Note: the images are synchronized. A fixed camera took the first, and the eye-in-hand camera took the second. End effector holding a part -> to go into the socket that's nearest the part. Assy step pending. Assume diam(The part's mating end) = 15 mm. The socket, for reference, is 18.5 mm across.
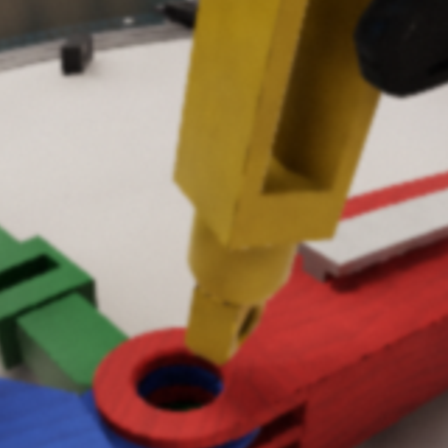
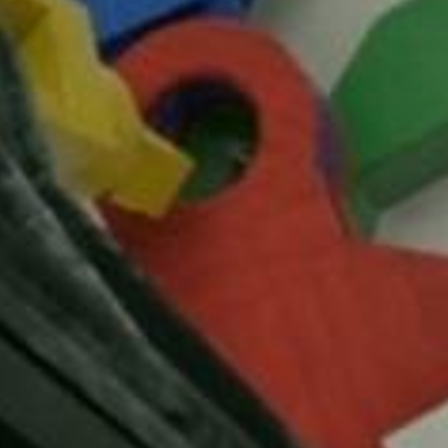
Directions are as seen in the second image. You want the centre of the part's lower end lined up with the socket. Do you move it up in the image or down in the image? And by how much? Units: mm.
up, 7 mm
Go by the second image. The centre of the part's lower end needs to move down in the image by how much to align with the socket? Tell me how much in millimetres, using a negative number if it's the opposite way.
-7
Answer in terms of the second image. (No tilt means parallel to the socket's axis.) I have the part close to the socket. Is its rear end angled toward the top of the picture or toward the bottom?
Bottom
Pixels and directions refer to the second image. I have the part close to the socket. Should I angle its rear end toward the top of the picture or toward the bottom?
Top
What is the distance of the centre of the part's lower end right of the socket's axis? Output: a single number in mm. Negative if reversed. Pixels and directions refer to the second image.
-4
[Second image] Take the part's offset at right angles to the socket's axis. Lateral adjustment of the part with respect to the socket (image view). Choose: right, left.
Right
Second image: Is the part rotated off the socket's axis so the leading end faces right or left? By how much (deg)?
right, 6.2°
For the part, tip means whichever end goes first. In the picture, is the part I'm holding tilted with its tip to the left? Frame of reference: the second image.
No
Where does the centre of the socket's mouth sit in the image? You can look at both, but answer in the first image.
(179, 378)
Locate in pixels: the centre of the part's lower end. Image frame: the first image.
(220, 343)
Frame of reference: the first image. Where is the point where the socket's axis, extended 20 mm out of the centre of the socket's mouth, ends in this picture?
(177, 298)
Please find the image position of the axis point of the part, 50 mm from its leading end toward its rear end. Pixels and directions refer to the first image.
(274, 108)
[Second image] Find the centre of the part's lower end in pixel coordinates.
(146, 164)
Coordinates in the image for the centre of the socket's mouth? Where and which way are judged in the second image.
(194, 134)
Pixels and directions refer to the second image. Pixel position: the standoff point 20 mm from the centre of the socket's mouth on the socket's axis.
(141, 82)
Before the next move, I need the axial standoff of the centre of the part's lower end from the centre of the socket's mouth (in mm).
10 mm
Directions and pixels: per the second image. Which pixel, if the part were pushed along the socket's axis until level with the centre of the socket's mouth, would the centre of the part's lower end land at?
(174, 189)
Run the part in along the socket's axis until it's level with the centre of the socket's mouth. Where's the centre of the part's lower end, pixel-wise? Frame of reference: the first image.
(219, 382)
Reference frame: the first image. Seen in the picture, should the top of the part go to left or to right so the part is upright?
left
